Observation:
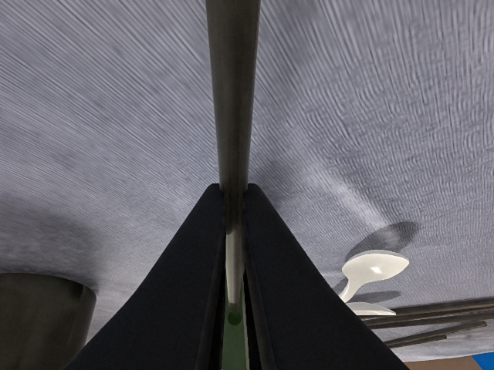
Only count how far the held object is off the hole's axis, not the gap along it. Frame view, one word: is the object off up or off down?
up
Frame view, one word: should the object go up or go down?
down
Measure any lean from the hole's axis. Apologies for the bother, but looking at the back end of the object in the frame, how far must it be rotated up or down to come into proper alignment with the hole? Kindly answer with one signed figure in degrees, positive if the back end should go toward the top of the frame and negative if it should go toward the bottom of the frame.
+2.0°
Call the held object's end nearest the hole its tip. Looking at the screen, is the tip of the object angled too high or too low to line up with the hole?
Too high
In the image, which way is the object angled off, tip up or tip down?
Tip up
